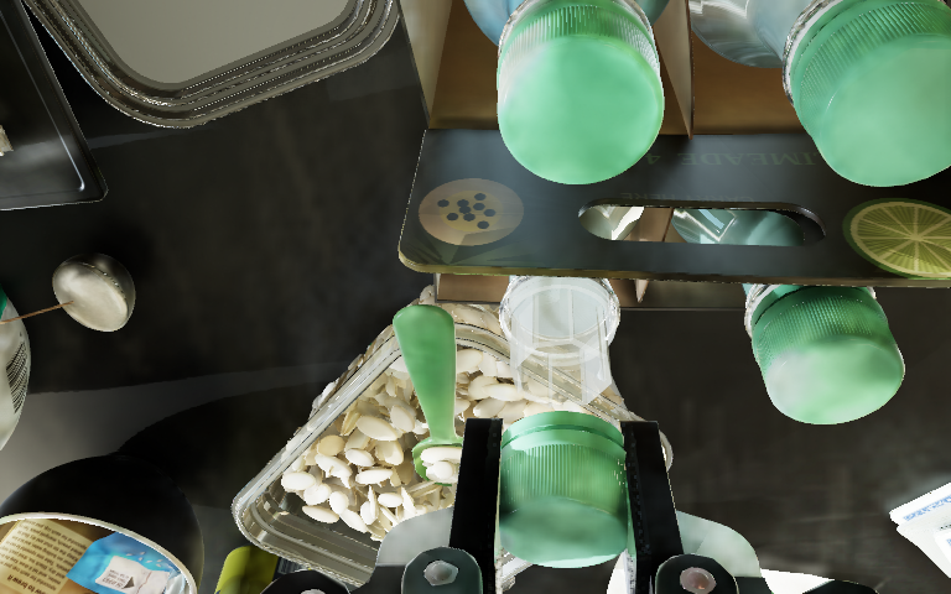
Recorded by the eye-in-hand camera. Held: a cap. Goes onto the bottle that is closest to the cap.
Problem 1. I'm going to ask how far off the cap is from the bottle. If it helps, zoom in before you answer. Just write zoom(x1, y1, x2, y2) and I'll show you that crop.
zoom(370, 234, 730, 594)
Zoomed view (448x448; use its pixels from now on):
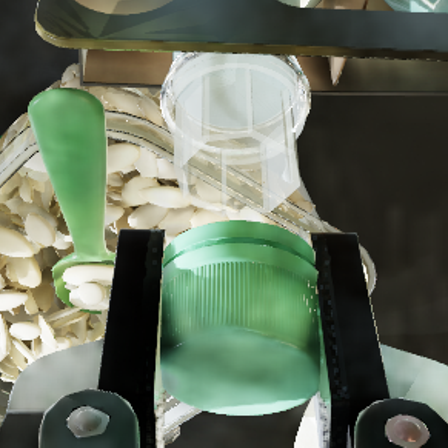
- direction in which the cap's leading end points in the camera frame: [0.06, -0.71, 0.70]
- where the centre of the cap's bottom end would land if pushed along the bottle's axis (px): [236, 205]
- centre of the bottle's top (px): [237, 175]
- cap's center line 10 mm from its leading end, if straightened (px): [240, 320]

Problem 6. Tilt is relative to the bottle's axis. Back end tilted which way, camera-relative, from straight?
Away from the camera.

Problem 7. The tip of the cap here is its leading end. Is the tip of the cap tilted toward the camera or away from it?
toward
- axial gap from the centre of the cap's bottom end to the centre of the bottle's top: 12.8 mm

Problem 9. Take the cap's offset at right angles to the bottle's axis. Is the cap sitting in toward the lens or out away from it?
out
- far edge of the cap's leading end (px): [239, 309]
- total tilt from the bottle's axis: 4.6°
